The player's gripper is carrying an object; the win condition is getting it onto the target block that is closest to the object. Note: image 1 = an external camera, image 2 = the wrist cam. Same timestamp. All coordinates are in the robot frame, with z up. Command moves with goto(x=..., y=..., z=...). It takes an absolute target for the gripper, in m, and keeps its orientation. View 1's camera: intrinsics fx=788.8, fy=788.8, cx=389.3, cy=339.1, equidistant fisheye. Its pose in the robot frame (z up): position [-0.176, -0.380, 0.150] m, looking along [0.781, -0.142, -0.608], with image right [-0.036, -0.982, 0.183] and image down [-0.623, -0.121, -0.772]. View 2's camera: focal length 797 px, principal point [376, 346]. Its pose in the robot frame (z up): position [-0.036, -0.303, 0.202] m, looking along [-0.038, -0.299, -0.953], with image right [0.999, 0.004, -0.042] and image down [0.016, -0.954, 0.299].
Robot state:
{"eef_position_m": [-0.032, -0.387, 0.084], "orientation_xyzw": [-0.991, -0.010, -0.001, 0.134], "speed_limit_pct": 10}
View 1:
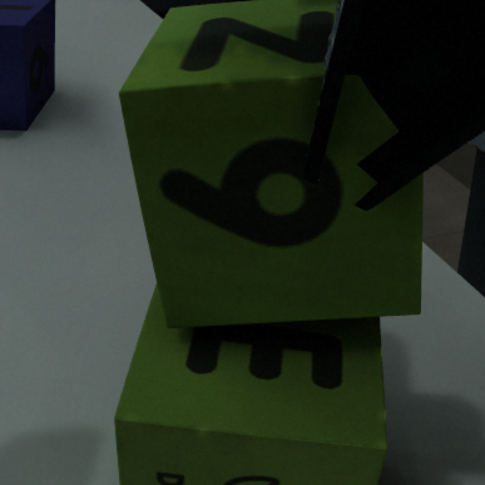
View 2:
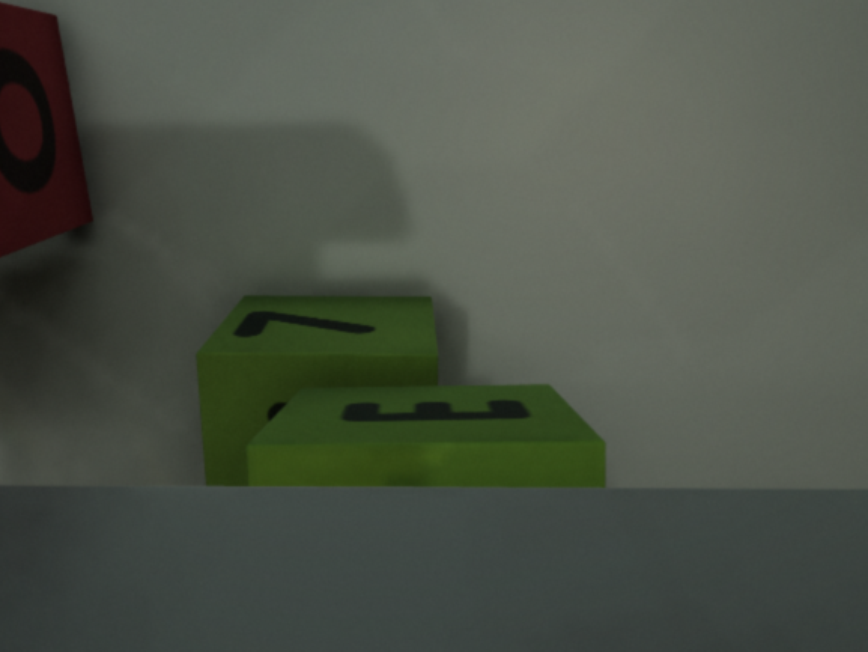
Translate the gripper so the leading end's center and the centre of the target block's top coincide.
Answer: goto(x=-0.055, y=-0.382, z=0.075)
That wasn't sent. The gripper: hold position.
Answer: goto(x=-0.032, y=-0.387, z=0.084)
